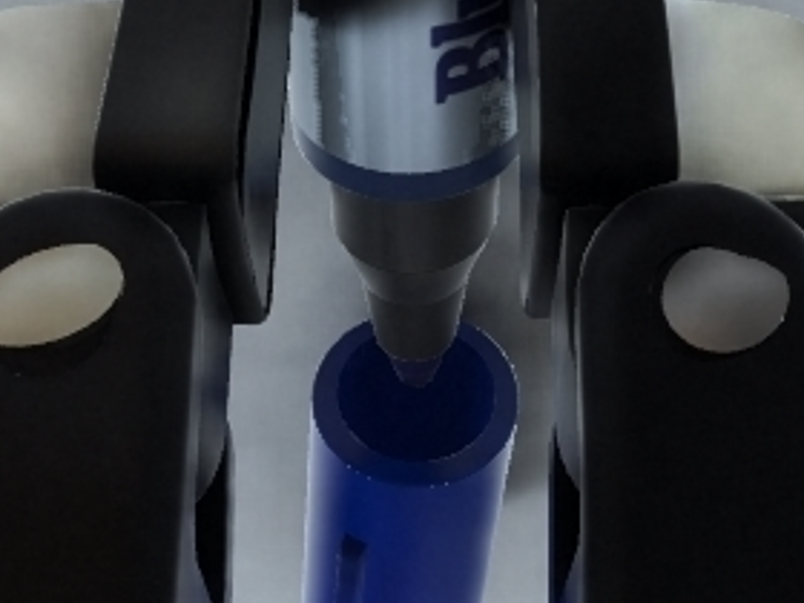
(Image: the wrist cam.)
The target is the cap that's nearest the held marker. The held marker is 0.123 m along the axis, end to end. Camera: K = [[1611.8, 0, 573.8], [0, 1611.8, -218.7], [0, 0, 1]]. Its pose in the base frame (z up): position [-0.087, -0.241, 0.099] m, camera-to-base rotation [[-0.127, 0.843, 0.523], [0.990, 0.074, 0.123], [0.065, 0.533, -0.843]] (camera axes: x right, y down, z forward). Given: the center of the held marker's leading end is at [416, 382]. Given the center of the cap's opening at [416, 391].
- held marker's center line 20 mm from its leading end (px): [414, 217]
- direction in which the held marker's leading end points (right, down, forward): [-0.05, 0.85, 0.53]
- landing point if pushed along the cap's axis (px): [415, 389]
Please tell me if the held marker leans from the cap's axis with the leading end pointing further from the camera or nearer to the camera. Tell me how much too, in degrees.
0 degrees
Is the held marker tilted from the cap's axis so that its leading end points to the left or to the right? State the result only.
right
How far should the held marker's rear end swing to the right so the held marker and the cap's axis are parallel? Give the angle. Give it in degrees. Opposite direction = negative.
5
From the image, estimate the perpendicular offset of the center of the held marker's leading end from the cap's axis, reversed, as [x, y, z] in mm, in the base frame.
[0.0, 0.1, 0.2]
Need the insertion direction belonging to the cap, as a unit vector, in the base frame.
[1.00, 0.00, 0.00]
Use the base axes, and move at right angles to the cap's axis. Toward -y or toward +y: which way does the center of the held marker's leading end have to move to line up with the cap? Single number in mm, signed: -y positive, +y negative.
-0.1
